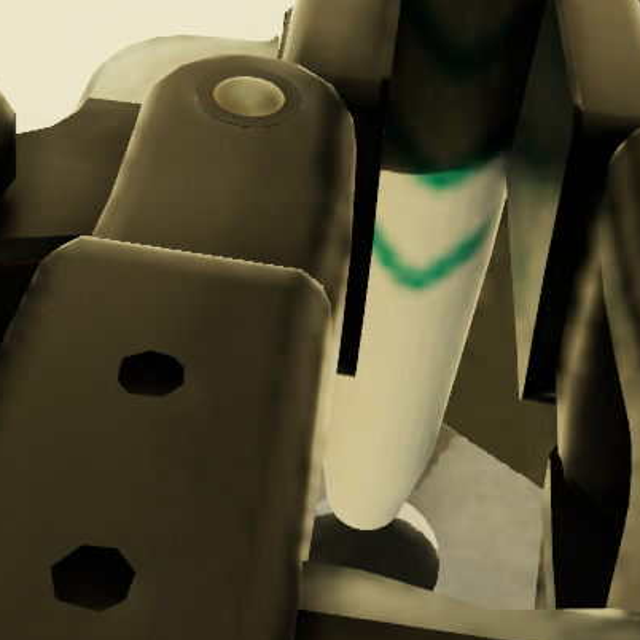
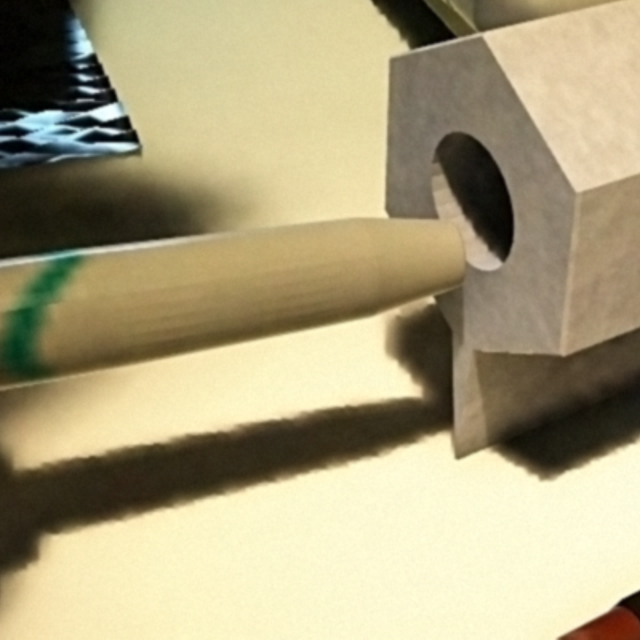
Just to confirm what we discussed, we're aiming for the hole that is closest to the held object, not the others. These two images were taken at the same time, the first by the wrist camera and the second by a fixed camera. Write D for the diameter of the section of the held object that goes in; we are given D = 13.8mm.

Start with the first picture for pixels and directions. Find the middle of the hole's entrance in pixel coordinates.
(358, 562)
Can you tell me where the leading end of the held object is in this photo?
(364, 495)
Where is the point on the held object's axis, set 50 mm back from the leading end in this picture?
(425, 190)
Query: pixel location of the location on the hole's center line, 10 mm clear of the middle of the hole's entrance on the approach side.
(347, 507)
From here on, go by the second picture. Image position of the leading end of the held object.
(454, 253)
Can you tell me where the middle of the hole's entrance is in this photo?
(471, 201)
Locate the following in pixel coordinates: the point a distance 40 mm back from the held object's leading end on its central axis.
(127, 304)
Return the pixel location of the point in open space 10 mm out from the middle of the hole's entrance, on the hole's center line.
(402, 222)
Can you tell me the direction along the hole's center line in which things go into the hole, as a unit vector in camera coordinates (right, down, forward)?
[0.78, -0.27, 0.56]
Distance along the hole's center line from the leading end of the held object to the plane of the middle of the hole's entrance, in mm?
2.3 mm
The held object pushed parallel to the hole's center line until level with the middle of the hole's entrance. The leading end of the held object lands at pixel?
(470, 248)
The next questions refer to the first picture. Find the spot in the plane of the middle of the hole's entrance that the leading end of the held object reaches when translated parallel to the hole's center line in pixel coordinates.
(366, 508)
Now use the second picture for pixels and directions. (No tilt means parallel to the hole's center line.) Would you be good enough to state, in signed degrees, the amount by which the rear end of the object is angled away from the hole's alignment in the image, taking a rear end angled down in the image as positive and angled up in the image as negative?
-8°
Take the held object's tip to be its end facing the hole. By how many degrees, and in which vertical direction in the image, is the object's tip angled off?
8° down
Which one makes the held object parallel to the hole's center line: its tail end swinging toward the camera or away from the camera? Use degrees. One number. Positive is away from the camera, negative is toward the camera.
-10
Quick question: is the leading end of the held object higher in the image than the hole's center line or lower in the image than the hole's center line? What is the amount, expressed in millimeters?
Lower, 5.5 mm
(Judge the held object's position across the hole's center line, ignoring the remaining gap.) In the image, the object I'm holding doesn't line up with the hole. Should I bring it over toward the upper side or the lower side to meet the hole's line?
upper
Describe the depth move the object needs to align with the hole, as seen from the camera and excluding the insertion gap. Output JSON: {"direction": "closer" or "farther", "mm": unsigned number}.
{"direction": "closer", "mm": 3.7}
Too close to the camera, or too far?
Too far.
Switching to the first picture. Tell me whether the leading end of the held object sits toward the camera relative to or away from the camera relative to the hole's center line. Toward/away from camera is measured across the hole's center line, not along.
Away
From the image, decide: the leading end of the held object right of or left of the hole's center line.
Right
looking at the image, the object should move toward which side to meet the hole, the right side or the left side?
the left side
